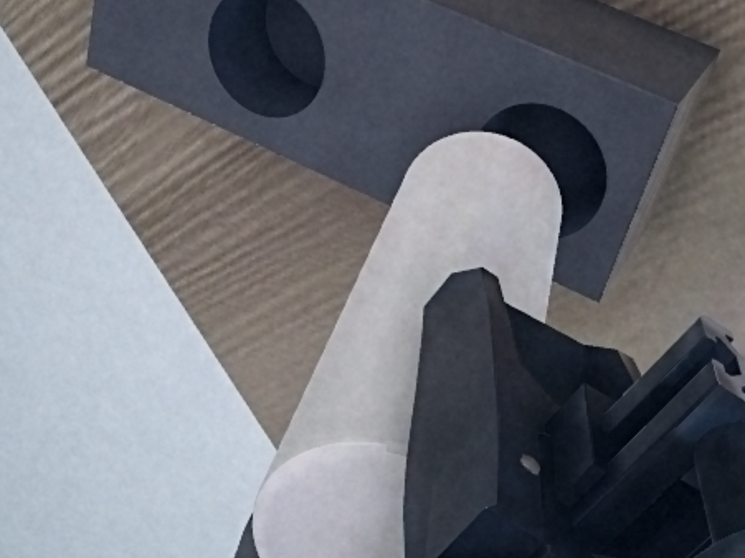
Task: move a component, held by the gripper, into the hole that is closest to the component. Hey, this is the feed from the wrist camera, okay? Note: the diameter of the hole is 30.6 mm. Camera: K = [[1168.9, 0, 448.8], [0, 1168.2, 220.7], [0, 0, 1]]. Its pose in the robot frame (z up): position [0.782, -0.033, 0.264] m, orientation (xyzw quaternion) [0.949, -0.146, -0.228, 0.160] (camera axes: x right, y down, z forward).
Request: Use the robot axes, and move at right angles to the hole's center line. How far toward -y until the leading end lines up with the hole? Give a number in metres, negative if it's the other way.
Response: 0.006

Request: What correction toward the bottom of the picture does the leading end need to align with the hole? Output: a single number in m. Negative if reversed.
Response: 0.007

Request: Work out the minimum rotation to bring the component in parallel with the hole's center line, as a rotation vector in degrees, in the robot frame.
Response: [-8, -11, 0]

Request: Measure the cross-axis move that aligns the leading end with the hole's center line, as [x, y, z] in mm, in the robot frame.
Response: [-4.3, -6.0, 0.0]

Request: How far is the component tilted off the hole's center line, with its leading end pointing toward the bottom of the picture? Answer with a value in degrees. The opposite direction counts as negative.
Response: -4

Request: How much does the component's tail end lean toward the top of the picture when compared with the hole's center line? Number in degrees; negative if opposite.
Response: -4

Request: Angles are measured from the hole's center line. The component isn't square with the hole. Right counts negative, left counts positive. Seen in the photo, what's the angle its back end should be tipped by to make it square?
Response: 14°

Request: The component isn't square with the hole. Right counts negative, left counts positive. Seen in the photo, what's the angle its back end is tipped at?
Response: -14°

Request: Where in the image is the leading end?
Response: (480, 206)

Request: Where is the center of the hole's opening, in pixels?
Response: (537, 172)

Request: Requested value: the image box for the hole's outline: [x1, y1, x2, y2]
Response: [471, 103, 606, 239]

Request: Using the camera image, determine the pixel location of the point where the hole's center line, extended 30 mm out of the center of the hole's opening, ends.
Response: (486, 225)

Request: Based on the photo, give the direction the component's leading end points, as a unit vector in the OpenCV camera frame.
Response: [0.16, -0.45, 0.88]

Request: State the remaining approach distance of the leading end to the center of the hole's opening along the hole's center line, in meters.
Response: 0.037 m

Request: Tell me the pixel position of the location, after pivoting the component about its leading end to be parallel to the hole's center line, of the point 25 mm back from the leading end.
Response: (425, 261)

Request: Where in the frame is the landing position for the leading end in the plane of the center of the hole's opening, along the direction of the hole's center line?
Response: (546, 141)
